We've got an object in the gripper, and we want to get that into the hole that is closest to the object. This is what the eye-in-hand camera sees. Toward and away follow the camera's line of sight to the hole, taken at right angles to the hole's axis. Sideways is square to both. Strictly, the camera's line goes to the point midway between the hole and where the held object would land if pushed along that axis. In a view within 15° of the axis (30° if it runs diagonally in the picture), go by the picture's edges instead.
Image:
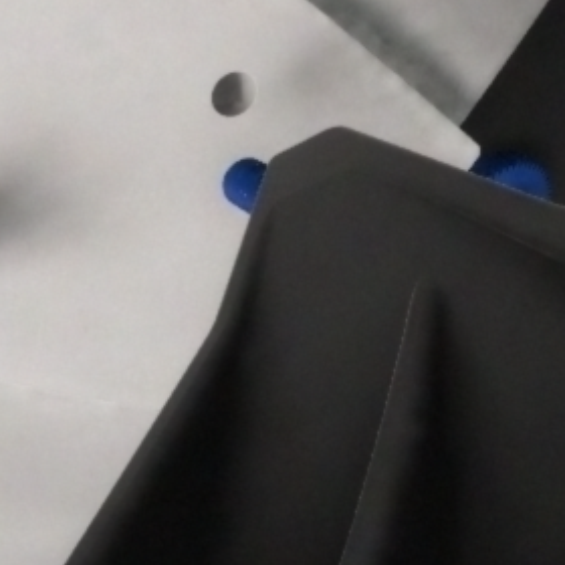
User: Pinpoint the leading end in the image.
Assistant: (243, 181)
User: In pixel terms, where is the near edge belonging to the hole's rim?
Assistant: (221, 78)
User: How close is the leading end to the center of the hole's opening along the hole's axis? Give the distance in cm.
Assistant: 2.05 cm
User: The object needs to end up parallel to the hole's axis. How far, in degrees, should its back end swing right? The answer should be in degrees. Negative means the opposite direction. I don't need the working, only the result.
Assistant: -13
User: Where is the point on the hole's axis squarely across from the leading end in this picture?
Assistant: (283, 144)
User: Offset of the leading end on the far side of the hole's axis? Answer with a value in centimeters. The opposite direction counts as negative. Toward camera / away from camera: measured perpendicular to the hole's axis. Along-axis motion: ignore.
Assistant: +0.03
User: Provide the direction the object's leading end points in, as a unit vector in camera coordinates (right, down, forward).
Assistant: [-0.55, -0.24, 0.80]
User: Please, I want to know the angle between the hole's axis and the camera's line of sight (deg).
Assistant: 33°
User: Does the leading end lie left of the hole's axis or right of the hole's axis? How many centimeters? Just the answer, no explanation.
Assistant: Left, 0.87 cm
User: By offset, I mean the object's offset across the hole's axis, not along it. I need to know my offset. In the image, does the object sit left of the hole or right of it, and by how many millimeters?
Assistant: Left of it, 8.7 mm
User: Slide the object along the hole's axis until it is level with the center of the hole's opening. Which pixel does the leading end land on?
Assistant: (200, 126)
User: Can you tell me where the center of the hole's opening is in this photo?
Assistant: (234, 94)
